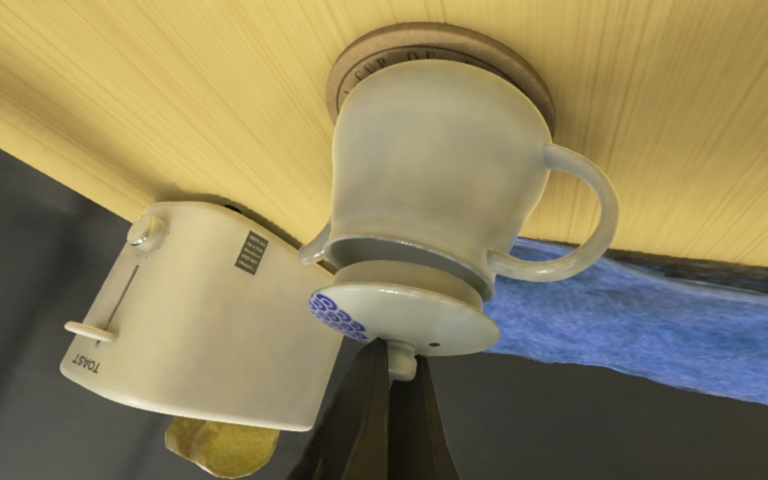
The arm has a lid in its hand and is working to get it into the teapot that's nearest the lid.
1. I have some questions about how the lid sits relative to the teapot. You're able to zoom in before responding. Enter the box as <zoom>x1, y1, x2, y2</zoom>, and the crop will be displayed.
<zoom>260, 130, 600, 470</zoom>
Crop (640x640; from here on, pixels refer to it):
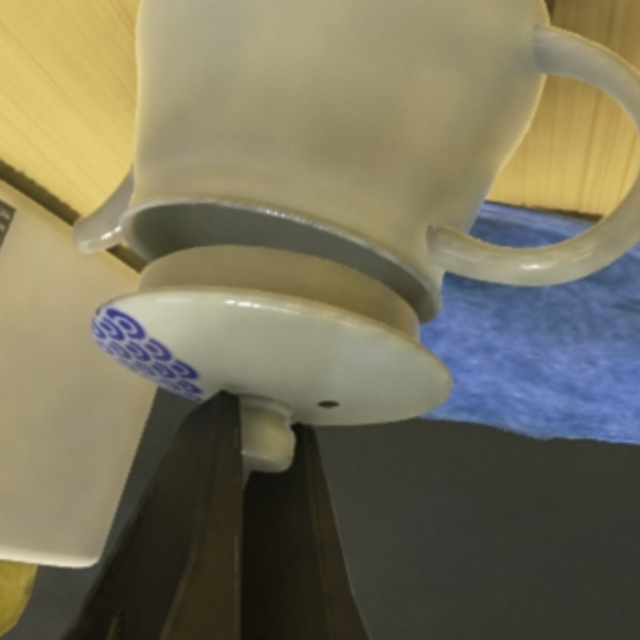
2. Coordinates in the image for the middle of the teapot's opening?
(274, 275)
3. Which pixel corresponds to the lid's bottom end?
(276, 307)
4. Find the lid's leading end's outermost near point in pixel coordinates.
(291, 247)
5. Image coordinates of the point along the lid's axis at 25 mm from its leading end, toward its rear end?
(253, 445)
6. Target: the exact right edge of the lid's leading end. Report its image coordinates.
(414, 334)
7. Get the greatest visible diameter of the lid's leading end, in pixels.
284 px
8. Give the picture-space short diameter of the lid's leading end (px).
105 px
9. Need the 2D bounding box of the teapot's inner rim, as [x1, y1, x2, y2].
[128, 206, 428, 328]
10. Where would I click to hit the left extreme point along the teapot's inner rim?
(128, 234)
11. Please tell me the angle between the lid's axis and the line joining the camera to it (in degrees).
68.5°
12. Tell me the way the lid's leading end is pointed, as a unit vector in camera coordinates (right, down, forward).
[0.18, -0.86, 0.48]
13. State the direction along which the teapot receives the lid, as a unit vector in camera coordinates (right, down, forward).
[0.27, -0.89, 0.36]
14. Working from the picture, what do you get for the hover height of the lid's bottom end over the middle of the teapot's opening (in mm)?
7 mm
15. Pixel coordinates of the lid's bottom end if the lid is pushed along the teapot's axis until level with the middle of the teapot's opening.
(285, 274)
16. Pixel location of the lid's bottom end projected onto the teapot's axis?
(265, 307)
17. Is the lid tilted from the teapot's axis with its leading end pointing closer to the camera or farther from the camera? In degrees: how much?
Farther, 6.9°
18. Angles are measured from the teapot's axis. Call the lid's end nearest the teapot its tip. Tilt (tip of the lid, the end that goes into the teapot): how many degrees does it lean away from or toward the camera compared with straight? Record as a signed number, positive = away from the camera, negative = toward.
6.9°
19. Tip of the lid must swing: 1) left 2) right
2
